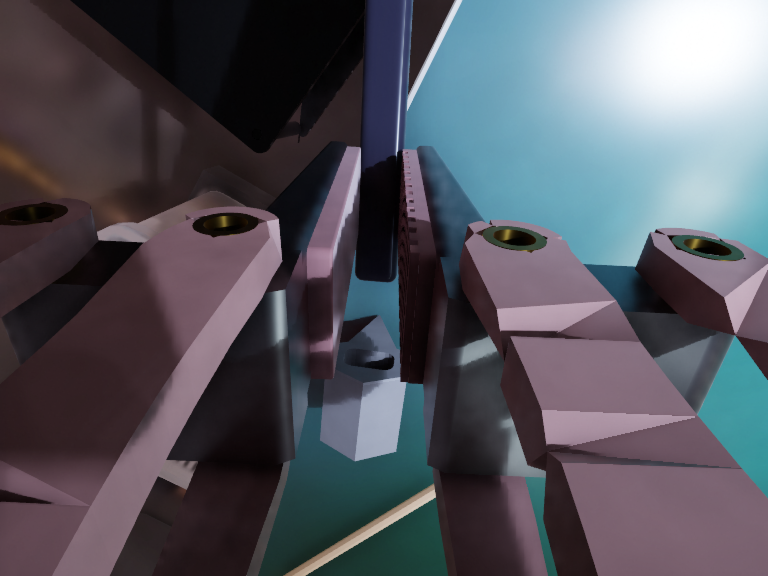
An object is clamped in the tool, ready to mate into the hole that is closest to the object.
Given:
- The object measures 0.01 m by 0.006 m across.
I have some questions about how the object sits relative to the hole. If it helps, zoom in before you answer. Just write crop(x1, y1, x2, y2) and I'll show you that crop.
crop(210, 50, 560, 400)
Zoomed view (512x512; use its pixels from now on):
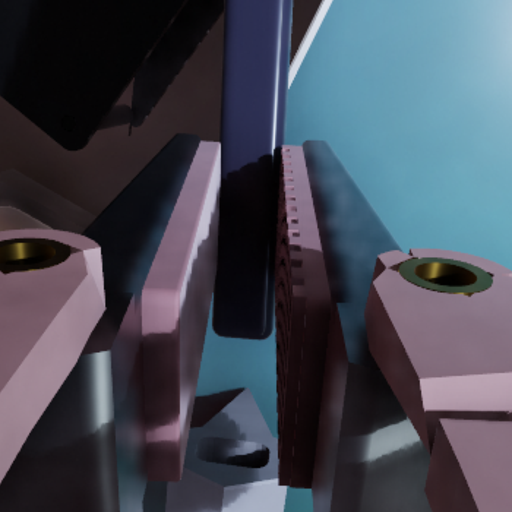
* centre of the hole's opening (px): (232, 451)
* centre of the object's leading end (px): (243, 337)
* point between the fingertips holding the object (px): (248, 209)
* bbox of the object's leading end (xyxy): [212, 333, 273, 342]
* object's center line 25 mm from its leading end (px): (250, 180)
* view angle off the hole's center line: 60.2°
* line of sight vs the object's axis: 79.4°
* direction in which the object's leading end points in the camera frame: [-0.05, 0.98, 0.20]
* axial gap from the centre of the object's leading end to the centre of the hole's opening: 21.6 mm
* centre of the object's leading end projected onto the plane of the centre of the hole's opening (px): (230, 452)
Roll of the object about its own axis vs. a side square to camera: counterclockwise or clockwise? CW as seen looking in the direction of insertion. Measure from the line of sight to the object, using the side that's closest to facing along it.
clockwise
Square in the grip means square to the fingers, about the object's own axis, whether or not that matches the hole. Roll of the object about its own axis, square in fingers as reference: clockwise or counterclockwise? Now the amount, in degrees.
10.8° clockwise
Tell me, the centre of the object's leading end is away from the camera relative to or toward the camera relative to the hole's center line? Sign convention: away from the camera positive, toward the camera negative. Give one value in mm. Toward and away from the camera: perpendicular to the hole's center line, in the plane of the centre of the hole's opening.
-0.4
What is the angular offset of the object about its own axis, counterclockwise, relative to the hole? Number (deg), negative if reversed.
-6.7
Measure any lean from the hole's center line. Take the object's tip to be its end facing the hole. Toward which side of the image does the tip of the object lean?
Right
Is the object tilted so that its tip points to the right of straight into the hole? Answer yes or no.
yes
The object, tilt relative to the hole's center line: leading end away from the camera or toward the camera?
toward
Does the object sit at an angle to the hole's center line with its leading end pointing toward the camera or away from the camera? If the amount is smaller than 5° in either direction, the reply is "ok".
toward
